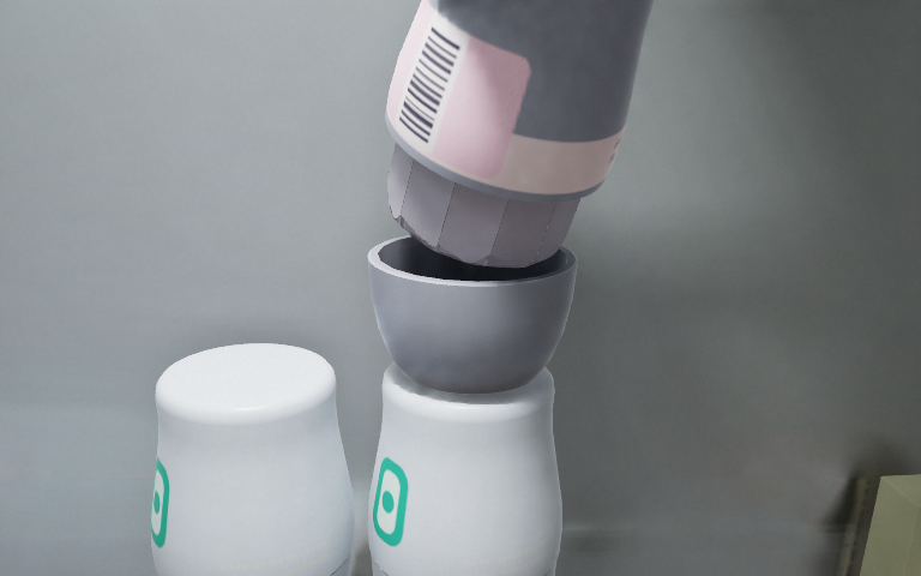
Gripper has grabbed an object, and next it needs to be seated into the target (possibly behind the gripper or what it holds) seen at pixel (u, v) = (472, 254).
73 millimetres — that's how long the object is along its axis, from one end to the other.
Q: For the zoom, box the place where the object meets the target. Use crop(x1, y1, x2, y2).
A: crop(260, 0, 700, 440)
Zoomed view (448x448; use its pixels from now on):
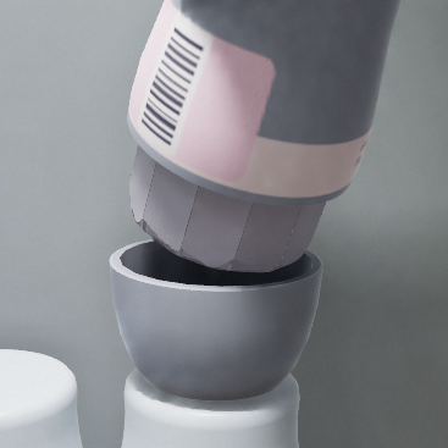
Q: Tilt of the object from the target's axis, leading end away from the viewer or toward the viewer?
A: away
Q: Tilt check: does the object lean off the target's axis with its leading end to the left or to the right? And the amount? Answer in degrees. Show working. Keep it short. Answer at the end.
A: Leading end at [218, 216]
50 mm back along its center line: [277, 23]
If it were straight, that would be at [224, 3]
The difference has a component of 51.9 px to the right
At about 4.51 px/mm, that's 51.9 / 4.51 = 11.5 mm
Its back end leans asin(11.5 / 50) = 13° that way, so its leading end points to the left
Final answer: left, 13°
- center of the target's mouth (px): [216, 258]
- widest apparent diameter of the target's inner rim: 191 px
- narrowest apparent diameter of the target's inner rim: 48 px
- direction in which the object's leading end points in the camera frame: [-0.24, 0.77, 0.58]
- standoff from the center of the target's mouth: 10.8 mm
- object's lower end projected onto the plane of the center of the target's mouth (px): [217, 258]
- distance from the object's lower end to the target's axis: 0.3 mm
